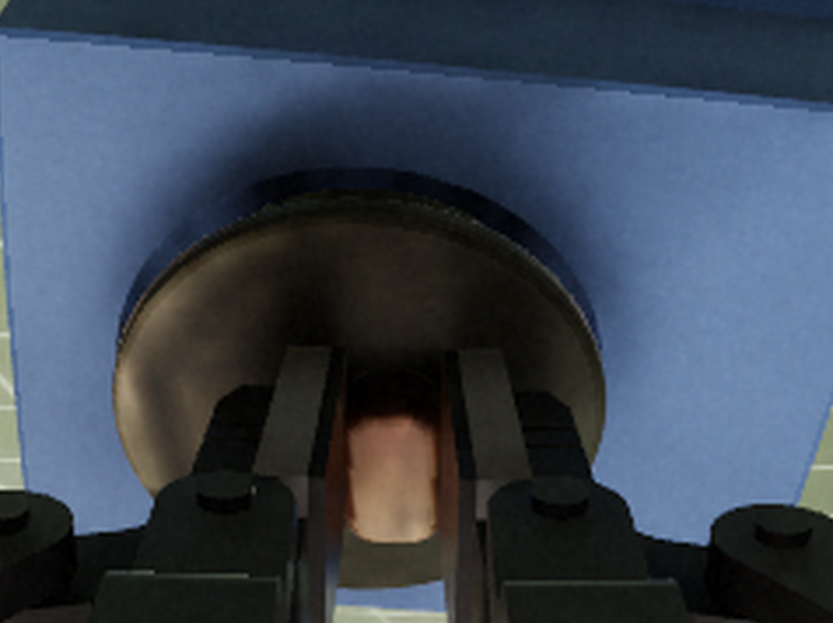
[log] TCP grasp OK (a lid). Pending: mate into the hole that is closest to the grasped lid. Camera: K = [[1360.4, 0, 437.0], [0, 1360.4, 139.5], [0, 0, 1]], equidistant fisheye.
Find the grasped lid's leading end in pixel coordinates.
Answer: (361, 352)
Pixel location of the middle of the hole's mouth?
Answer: (358, 379)
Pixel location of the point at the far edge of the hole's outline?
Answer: (349, 550)
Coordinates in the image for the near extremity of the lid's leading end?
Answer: (370, 186)
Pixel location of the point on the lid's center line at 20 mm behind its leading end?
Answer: (357, 457)
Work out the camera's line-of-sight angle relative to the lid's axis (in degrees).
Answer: 37°
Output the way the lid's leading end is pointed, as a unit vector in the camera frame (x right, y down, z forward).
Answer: [-0.02, -0.48, 0.88]
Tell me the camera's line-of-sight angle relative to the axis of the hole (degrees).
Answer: 38°
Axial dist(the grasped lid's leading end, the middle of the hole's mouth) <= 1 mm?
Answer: yes
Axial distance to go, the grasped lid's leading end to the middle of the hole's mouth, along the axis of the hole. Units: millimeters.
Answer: 0.3 mm
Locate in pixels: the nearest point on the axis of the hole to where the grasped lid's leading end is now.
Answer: (358, 381)
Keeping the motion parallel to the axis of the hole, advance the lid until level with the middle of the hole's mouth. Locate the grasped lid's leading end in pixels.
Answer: (361, 351)
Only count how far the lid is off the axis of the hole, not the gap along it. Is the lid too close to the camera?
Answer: Yes.
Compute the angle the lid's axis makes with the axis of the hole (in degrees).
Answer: 0°
